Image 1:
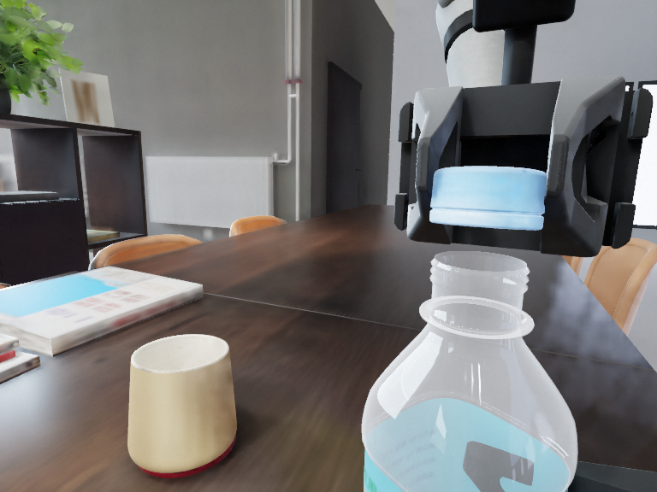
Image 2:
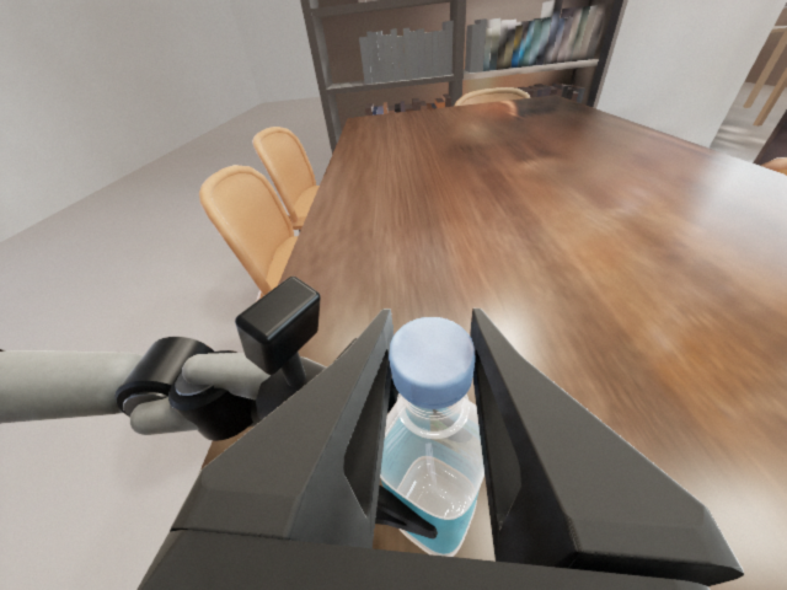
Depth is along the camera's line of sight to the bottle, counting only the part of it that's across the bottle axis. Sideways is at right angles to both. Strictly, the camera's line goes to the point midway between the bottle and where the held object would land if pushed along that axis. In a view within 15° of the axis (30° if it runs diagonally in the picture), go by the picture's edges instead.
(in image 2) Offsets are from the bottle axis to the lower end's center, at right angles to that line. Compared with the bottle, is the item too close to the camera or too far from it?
Too close
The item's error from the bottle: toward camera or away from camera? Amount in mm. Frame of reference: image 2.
Toward camera, 2 mm.
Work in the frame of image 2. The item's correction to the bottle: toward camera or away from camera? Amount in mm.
Away from camera, 2 mm.
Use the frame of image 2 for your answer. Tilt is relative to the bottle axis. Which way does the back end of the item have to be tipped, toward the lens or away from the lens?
Away from the lens
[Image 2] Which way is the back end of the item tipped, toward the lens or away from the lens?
Toward the lens
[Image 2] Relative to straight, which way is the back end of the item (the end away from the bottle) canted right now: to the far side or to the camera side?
Camera side
